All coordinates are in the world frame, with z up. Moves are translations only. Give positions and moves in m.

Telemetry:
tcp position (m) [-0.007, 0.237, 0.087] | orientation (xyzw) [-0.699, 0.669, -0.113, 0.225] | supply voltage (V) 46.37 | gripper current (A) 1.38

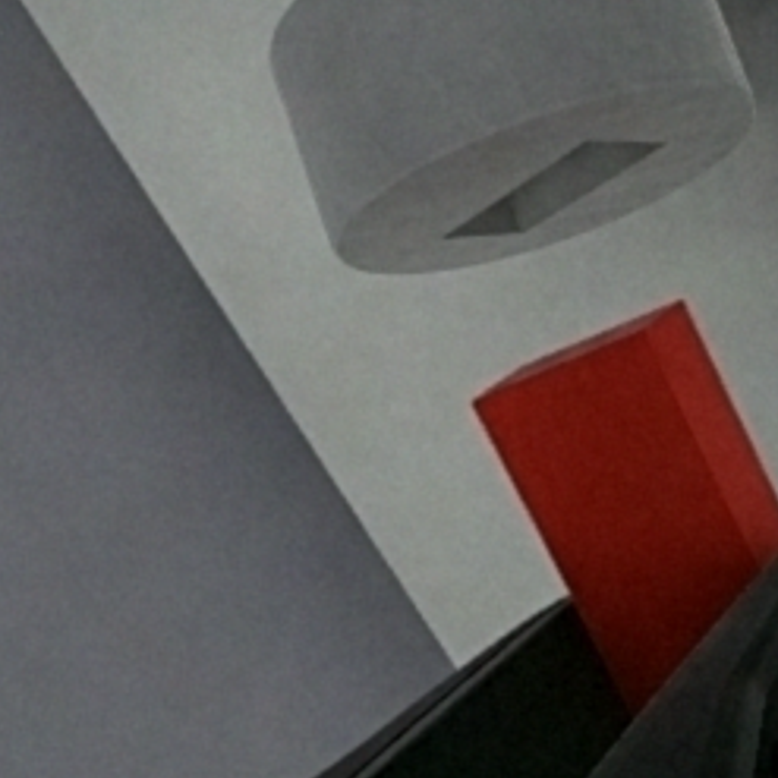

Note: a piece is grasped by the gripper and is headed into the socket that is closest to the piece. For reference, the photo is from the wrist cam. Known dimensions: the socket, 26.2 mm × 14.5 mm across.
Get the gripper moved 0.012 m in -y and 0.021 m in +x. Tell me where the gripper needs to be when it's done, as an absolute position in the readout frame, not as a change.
[0.014, 0.225, 0.087]
